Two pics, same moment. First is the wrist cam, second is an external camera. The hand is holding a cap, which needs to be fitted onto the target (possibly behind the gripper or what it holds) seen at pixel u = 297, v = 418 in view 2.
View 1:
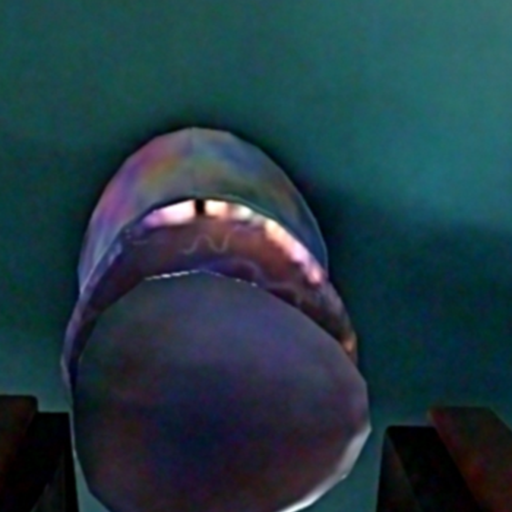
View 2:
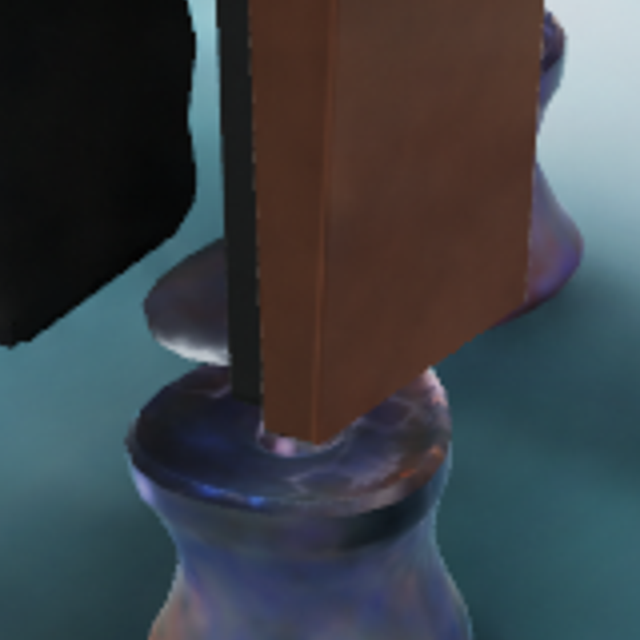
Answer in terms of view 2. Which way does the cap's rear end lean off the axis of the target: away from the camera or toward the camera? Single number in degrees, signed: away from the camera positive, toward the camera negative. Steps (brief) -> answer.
If it were straight, the cap would be seen about 57° from end-on
It's seen about 61° from end-on
Its rear end leans 61 - 57 = 4° away from the camera, so its leading end points toward the camera
=> 4
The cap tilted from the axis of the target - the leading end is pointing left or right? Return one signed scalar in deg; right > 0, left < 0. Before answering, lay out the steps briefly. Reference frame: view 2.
Leading end at (291, 303)
10 mm back along its center line: (281, 177)
If it were straight, that would be at (280, 181)
The difference has a component of 1.3 px right
At about 14.59 px/mm, that's 1.3 / 14.59 = 0.1 mm
Its rear end leans asin(0.1 / 10) = 1° that way, so its leading end points left
=> -1
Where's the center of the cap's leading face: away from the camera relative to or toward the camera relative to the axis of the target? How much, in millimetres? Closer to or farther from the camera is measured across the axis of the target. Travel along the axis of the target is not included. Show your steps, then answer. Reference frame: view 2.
View 2: leading end at (291, 303), target at (297, 418)
View 1: leading end at (214, 409), target at (209, 354)
Let g be the gap along the axis, d the offset away from view 2's camera, and s the offset to the right in view 2
s ≈ 0.4 mm
In view 2 it looks 8.1 mm out along the axis: 0.83 g + 0.55 d = 8.1
In view 1 it looks 3.8 mm out along the axis: 0.47 g - 0.77 d - 0.44 s = 3.8
Solving: g = 9.4 mm, d = 0.6 mm
=> away, 0.6 mm
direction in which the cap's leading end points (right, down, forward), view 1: [-0.05, -0.40, 0.91]
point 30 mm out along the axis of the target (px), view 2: (262, 53)
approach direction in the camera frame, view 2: [0.02, 0.82, 0.58]
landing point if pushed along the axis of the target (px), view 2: (302, 413)
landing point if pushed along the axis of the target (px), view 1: (209, 346)
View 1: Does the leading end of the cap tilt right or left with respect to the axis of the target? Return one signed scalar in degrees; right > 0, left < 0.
1
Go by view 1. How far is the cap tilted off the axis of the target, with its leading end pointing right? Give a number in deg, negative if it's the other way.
1
